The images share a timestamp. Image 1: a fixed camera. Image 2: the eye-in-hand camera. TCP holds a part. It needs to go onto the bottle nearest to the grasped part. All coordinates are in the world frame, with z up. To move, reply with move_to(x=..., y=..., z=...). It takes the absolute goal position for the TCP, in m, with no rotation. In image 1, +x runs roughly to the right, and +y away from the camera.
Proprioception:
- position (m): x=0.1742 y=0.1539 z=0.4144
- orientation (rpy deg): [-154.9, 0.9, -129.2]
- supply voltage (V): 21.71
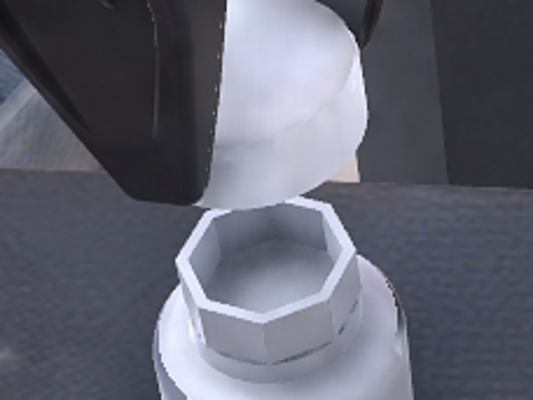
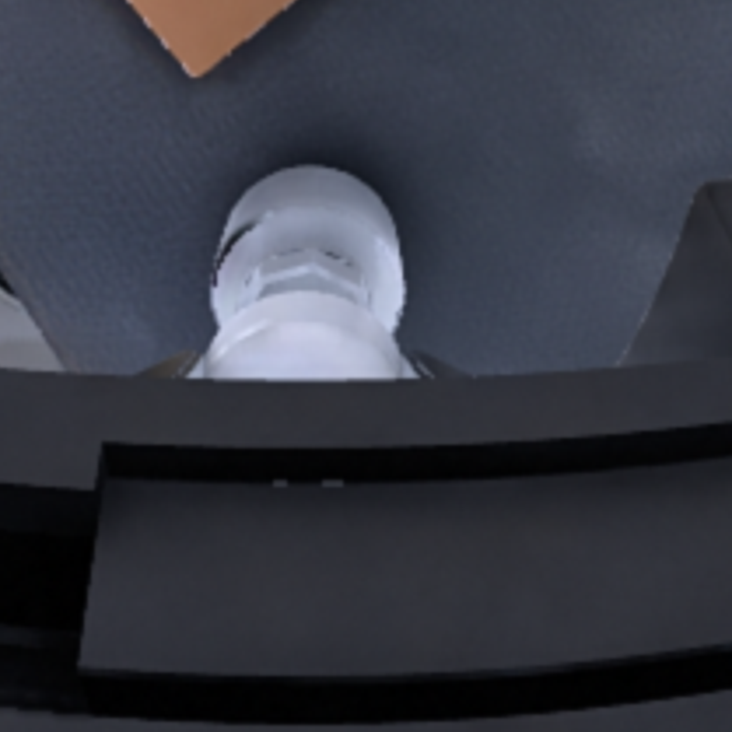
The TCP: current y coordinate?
0.1539 m
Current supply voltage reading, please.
21.71 V
